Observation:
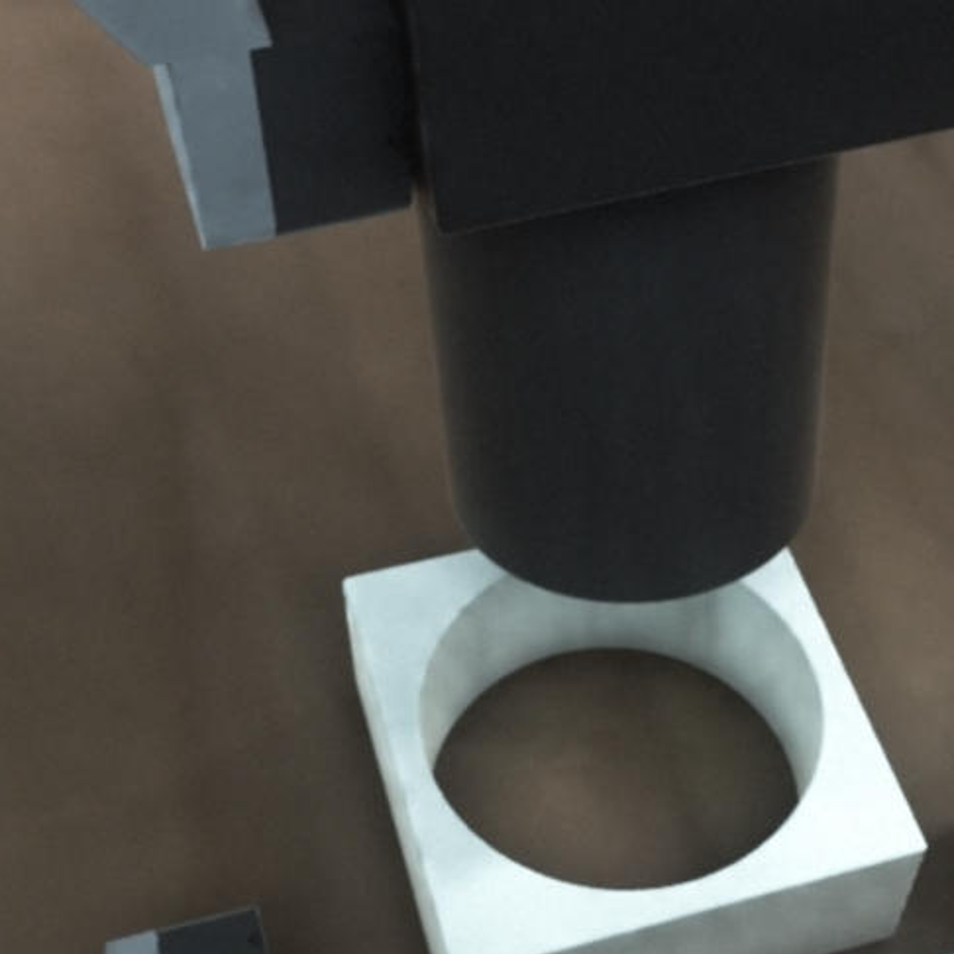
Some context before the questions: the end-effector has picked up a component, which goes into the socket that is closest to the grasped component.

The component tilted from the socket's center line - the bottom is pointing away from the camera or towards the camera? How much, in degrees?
towards, 8.7°
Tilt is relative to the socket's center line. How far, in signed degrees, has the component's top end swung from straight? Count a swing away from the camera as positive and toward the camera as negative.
+8.7°
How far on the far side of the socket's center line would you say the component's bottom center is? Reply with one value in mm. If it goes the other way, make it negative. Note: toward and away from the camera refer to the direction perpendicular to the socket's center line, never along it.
14
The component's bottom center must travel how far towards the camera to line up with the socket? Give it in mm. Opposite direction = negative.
14
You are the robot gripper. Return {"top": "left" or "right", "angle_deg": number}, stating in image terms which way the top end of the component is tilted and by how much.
{"top": "left", "angle_deg": 4.1}
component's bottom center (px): (632, 476)
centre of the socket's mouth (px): (621, 706)
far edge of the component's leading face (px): (642, 363)
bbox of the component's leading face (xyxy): [450, 363, 817, 607]
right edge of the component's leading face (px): (817, 480)
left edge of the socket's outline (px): (419, 691)
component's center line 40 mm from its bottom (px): (624, 110)
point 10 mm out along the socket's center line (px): (625, 651)
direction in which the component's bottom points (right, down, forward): [0.03, 0.72, 0.70]
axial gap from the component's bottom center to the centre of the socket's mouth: 19 mm
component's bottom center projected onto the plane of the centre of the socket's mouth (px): (624, 592)
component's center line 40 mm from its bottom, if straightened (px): (655, 155)
